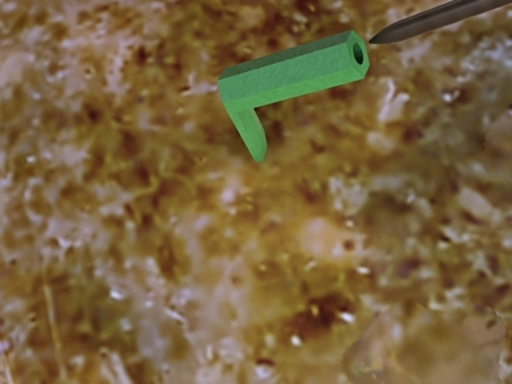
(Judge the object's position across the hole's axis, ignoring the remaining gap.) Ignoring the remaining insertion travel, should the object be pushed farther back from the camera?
No.
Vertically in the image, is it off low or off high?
High
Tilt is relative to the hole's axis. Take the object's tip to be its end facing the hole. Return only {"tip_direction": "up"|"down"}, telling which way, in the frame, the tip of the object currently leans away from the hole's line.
{"tip_direction": "down"}
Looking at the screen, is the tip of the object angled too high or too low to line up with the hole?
Too low
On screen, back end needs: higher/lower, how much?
Lower, 2.8°
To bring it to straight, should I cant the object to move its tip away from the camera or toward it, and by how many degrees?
Tip toward the camera, 15.6°
